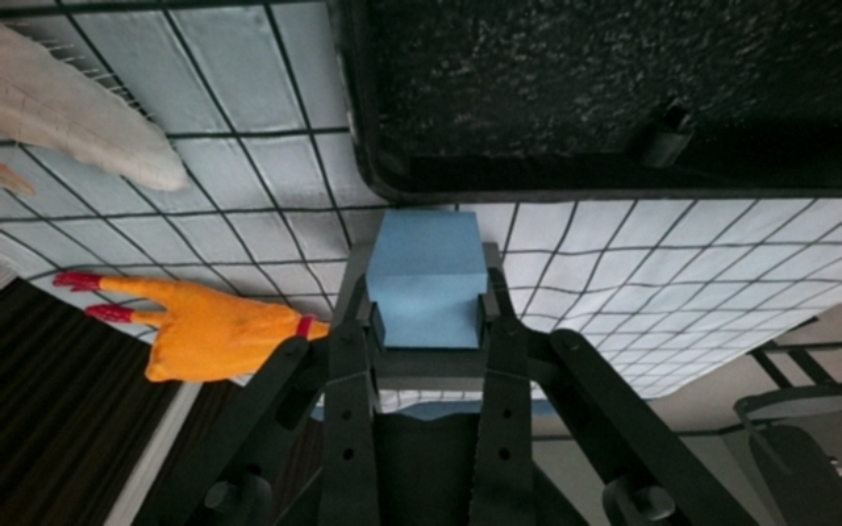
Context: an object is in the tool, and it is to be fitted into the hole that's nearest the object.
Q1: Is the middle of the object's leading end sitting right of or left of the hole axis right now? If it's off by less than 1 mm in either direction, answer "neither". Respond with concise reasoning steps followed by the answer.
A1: Leading end at [431, 306], hole at [431, 308]
Gap along the axis ≈ 6.0 mm
Pushed straight in, it lands at [431, 312]
Its miss has a component of 0.3 px left
Scale that way ≈ 1.73 px/mm
Offset = 0.3 / 1.73 = 0.2 mm
So: neither
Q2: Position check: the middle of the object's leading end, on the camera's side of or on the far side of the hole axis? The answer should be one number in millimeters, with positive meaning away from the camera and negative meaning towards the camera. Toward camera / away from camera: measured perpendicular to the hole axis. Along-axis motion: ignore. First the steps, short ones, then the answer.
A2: Leading end at [431, 306], hole at [431, 308]
Gap along the axis ≈ 6.0 mm
Pushed straight in, it lands at [431, 312]
Its miss has a component of 4.1 px towards the camera
Scale that way ≈ 1.49 px/mm
Offset = 4.1 / 1.49 = 2.8 mm
So: -2.8
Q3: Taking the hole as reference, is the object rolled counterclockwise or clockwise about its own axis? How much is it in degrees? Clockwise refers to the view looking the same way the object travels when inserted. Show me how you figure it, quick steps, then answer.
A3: Across its leading end, its midline runs from [386, 306] to [477, 307]
Matched to the hole, that would run from [386, 307] to [477, 306]
So it's rolled about 1° clockwise
So: Clockwise, 1°
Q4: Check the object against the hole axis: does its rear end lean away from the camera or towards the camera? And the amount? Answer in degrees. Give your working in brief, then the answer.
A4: Leading end at [431, 306]
30 mm back along its center line: [429, 266]
If it were straight, that would be at [431, 272]
The difference has a component of 6.6 px away from the camera
At about 1.59 px/mm, that's 6.6 / 1.59 = 4.2 mm
Its rear end leans asin(4.2 / 30) = 8° that way, so its leading end points towards the camera
So: Away, 8°
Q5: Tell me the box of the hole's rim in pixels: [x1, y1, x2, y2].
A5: [381, 273, 481, 352]
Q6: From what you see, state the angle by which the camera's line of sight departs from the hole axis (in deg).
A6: 32°
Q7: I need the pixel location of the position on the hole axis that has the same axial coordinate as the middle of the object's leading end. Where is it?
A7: [431, 302]
